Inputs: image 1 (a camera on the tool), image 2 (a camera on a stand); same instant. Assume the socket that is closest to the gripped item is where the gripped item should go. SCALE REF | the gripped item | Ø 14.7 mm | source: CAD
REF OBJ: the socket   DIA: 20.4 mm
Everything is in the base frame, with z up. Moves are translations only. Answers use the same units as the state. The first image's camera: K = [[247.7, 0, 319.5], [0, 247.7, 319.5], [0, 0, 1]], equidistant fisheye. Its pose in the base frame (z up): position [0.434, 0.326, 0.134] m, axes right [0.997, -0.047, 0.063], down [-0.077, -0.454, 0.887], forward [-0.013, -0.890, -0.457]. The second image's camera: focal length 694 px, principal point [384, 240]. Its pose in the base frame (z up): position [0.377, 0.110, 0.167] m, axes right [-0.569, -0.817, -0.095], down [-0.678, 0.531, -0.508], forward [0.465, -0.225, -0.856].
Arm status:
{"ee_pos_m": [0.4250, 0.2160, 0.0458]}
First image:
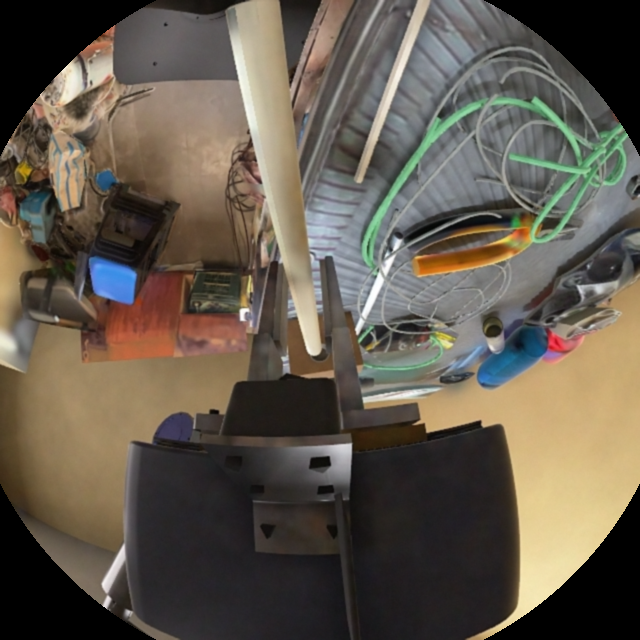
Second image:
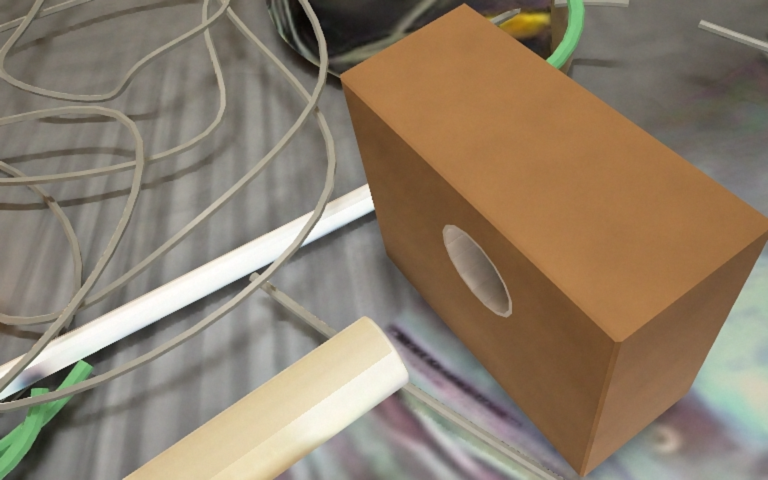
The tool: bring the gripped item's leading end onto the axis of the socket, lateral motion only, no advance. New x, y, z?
[0.4295, 0.2160, 0.0411]
